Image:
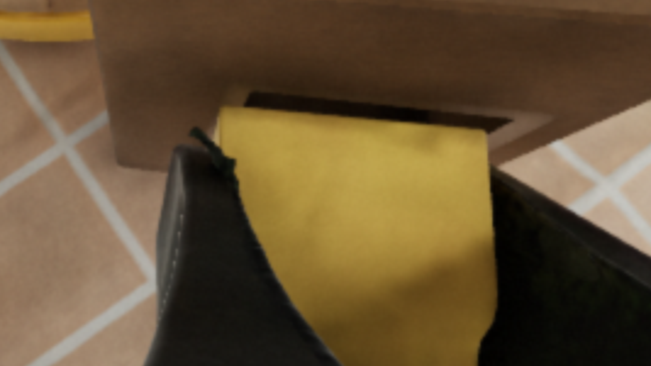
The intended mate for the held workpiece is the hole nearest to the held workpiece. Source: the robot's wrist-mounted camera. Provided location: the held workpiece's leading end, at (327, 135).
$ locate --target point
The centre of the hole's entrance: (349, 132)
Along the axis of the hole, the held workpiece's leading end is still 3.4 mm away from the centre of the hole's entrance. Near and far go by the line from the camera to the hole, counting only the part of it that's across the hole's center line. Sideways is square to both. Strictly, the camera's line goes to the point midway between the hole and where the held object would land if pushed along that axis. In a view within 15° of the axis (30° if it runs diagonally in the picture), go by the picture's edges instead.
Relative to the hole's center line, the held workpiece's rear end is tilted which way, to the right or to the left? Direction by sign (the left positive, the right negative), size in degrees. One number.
0
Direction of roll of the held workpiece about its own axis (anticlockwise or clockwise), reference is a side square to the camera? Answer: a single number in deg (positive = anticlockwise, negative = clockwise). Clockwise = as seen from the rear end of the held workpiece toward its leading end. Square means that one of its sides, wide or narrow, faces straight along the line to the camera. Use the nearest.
-9
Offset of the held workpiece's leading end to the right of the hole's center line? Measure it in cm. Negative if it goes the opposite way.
-0.32
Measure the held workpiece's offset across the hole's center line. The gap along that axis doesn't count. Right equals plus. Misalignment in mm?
-3.2 mm
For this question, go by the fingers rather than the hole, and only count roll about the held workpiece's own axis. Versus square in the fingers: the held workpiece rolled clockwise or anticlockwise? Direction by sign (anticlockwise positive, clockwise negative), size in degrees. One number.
13
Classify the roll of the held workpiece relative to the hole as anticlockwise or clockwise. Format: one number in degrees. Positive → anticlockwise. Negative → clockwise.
2
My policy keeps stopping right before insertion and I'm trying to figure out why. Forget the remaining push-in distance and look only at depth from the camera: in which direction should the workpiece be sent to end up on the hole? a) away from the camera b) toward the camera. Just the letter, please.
a
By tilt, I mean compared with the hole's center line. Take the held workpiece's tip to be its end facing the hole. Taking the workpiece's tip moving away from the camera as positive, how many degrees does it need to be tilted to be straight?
4°
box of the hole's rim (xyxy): [226, 90, 518, 165]
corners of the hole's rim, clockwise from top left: (250, 90), (518, 118), (430, 165), (226, 142)
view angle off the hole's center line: 76°
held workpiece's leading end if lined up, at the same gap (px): (349, 152)
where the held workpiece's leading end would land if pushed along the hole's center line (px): (328, 114)
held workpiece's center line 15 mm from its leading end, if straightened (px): (327, 234)
